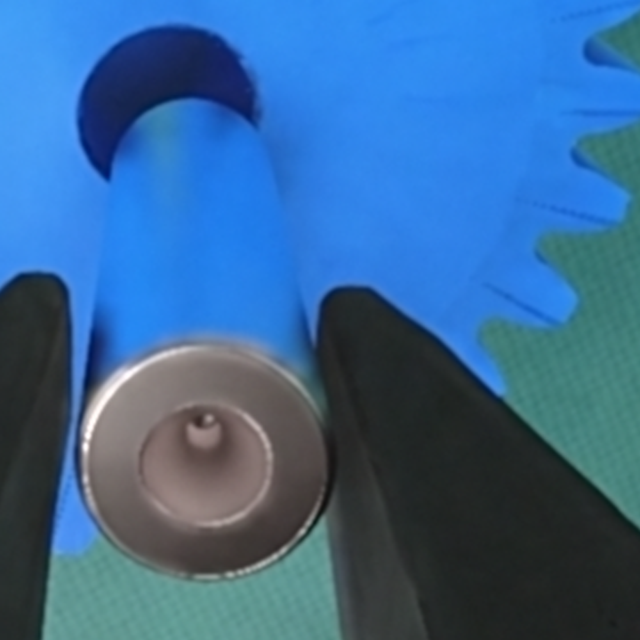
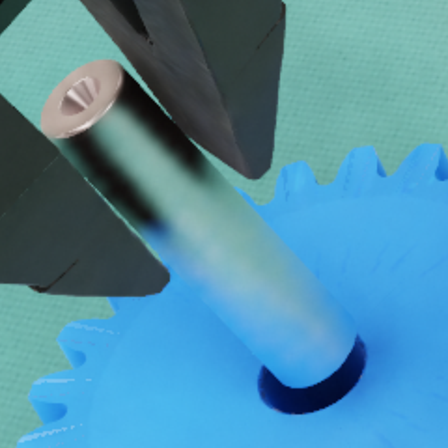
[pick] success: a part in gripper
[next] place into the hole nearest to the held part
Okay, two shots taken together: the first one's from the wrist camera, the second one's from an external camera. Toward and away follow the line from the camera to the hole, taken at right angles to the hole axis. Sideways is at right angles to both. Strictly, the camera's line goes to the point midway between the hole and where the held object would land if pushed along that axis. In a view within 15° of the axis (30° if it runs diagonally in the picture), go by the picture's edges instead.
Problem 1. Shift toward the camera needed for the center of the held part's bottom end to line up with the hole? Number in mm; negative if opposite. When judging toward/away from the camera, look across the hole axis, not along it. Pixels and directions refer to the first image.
3.2

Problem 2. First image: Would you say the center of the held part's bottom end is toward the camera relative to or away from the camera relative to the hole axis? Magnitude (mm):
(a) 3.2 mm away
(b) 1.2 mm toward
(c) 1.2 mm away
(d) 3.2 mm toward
a

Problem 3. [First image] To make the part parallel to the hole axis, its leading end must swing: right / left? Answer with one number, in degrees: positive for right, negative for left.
-6

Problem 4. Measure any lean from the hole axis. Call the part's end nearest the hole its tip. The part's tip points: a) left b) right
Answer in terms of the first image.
b

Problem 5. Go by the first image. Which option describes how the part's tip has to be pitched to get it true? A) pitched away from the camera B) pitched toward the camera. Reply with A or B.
B

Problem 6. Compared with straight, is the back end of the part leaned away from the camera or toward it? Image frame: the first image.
Toward the camera
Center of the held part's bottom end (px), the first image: (191, 175)
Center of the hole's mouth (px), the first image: (170, 113)
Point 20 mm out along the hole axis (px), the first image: (225, 223)
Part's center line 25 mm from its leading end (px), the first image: (196, 283)
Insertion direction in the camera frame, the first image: [-0.16, -0.31, 0.94]
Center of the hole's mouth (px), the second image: (312, 369)
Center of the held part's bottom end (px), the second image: (318, 350)
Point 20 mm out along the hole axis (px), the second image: (256, 262)
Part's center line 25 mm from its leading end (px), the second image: (203, 228)
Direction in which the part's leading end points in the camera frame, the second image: [0.52, 0.63, 0.57]
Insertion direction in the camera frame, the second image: [0.31, 0.71, 0.63]
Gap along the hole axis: 4.9 mm
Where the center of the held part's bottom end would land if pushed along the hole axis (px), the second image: (331, 376)
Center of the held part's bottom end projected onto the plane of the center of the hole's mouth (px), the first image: (179, 150)
